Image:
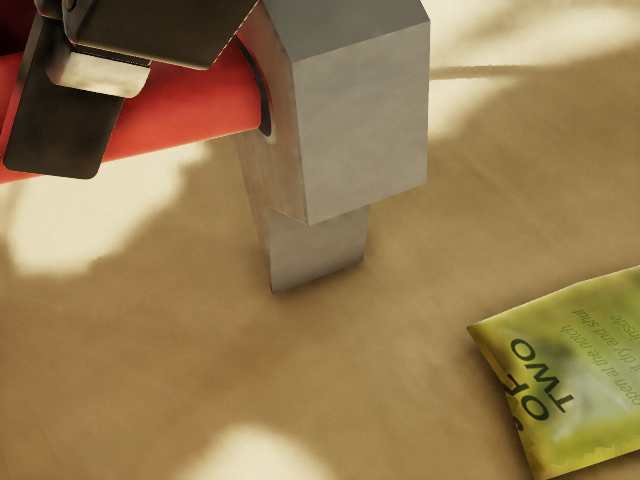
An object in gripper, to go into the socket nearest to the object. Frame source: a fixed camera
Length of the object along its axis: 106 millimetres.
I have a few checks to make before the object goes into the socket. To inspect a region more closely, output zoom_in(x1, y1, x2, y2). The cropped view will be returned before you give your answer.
zoom_in(110, 0, 320, 210)
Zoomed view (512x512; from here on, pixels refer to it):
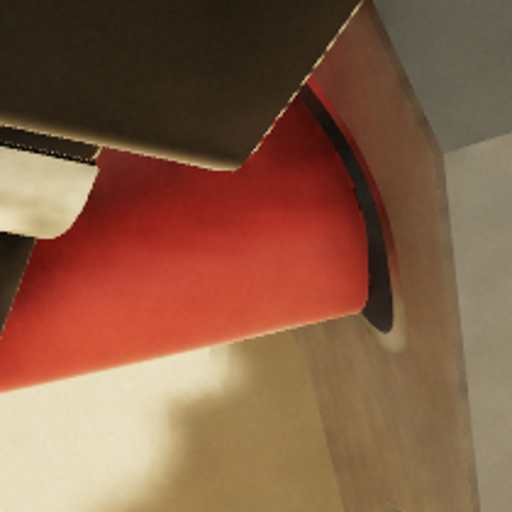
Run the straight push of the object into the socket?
Not yet. Swing the object's rear end 4.4 degrees toward the bottom of the picture and 3.5 degrees further from the camera, pivoting on its leading end. Then slide it straight in.
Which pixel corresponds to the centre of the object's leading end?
x=299, y=168
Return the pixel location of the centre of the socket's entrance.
x=308, y=166
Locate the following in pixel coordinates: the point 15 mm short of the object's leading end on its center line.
x=168, y=197
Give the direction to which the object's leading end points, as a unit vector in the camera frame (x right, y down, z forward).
[0.90, -0.27, 0.33]
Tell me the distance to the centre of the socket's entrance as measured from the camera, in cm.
23.2 cm
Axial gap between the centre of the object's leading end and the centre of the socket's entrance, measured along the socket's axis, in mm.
1 mm
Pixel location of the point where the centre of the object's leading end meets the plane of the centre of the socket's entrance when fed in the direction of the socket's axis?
x=309, y=165
